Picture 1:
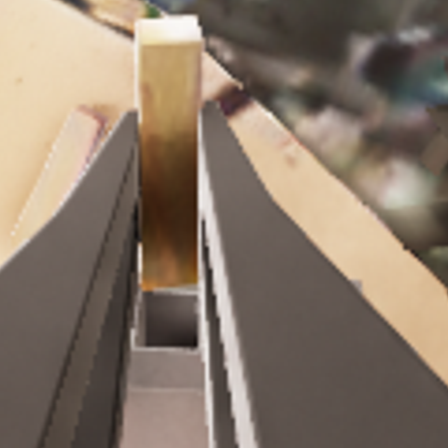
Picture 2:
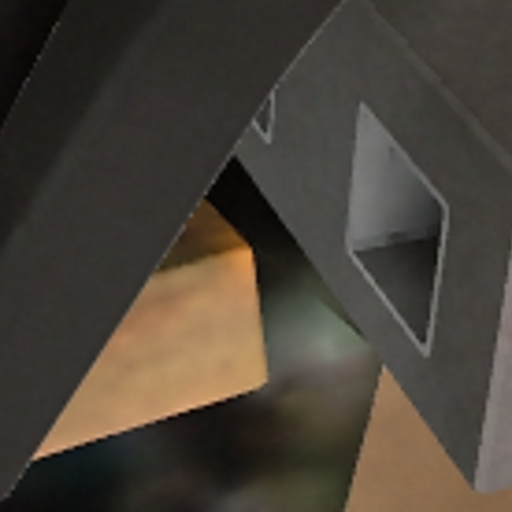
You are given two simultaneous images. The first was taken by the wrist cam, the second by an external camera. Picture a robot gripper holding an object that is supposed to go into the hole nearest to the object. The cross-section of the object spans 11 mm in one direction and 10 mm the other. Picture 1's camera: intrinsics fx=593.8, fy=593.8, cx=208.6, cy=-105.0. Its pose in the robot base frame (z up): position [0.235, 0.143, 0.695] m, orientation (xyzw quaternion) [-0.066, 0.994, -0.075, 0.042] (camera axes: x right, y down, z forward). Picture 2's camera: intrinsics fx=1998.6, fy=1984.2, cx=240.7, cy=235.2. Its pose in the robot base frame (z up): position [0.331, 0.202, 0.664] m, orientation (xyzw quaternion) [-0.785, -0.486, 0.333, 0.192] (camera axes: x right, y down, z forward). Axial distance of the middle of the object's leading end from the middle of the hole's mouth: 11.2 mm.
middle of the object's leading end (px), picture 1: (169, 267)
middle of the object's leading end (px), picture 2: (230, 280)
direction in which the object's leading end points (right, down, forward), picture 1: [-0.01, 0.98, 0.19]

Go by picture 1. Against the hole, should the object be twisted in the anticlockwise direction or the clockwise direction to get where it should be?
clockwise
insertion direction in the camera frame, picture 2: [0.93, -0.17, 0.33]
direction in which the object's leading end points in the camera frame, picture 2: [0.92, -0.27, 0.28]

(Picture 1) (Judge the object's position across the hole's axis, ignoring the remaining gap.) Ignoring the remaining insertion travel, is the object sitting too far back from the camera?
Yes.

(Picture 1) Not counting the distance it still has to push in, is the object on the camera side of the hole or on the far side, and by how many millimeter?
On the far side, 1.6 mm.
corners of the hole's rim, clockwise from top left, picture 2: (363, 110), (444, 208), (425, 350), (349, 247)
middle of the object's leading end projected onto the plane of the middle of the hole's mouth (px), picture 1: (168, 311)

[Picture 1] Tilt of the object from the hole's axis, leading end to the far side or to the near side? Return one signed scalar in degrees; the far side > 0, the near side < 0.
-6

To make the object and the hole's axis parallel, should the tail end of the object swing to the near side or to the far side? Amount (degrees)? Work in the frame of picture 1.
near side, 6°
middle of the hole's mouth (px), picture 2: (394, 229)
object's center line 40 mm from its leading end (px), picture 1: (168, 71)
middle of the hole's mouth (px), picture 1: (168, 319)
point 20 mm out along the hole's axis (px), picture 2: (96, 284)
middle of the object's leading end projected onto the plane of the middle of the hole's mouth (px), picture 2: (392, 250)
